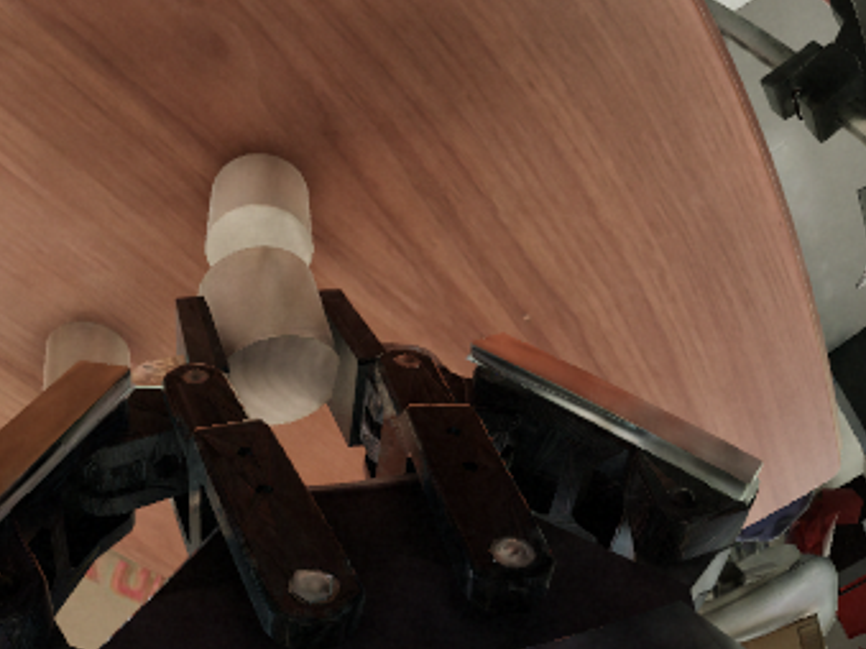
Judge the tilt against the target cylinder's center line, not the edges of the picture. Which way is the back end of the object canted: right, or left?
It's canted right.

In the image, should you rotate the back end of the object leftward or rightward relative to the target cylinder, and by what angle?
Leftward, 10.4°

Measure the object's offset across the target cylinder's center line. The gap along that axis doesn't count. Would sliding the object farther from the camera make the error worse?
No

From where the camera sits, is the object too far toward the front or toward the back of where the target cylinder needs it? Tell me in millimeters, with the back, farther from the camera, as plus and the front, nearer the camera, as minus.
-1.9 mm
